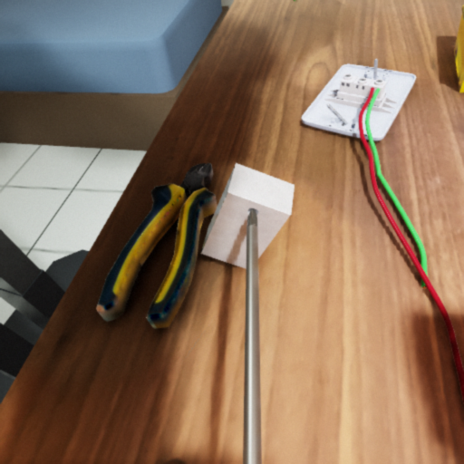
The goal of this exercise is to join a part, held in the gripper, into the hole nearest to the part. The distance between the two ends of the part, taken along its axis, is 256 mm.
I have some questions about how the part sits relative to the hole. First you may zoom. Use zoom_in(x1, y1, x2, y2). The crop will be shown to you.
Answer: zoom_in(200, 170, 300, 270)
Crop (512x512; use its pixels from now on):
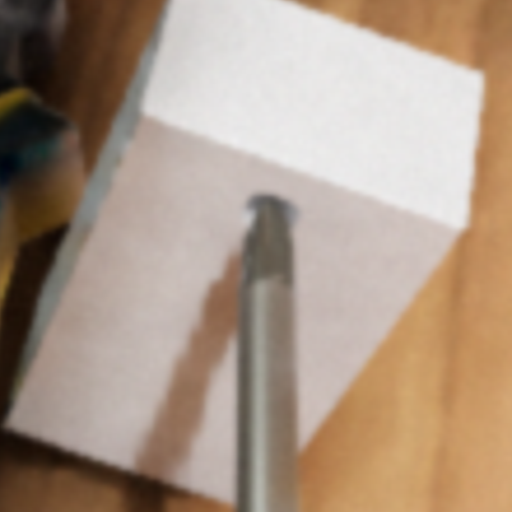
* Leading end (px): x=267, y=203
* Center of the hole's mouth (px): x=270, y=214
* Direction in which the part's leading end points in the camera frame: [0.04, -0.71, 0.71]
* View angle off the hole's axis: 49°
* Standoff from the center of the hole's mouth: 3.1 mm
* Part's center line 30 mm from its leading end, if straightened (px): x=220, y=429
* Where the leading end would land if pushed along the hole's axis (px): x=271, y=182

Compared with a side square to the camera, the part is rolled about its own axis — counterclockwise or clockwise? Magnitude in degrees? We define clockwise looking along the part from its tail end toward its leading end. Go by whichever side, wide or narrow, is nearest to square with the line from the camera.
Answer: Unclear from this view: somewhere between 43° clockwise and 8° clockwise. A closer look or another angle would help.

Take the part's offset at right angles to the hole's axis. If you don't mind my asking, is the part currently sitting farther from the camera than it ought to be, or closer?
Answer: closer

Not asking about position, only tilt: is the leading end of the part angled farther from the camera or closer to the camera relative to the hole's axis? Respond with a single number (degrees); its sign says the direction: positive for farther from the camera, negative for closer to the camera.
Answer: 8

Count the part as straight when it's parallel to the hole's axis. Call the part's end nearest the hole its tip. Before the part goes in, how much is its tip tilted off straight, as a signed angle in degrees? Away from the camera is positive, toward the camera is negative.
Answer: +8°

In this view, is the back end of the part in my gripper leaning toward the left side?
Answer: No
